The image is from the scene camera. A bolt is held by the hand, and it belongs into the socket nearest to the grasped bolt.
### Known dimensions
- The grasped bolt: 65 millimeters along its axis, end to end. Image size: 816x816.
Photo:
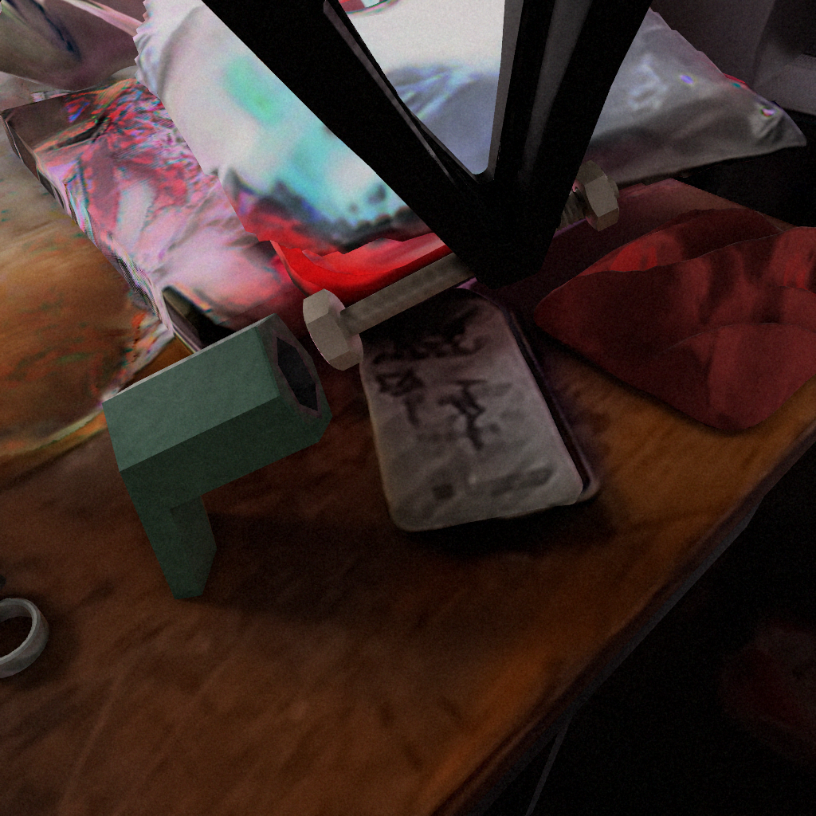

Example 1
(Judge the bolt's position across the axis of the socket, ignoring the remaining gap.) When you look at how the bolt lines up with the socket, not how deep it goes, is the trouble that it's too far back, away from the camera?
No
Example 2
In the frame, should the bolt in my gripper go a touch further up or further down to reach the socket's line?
down
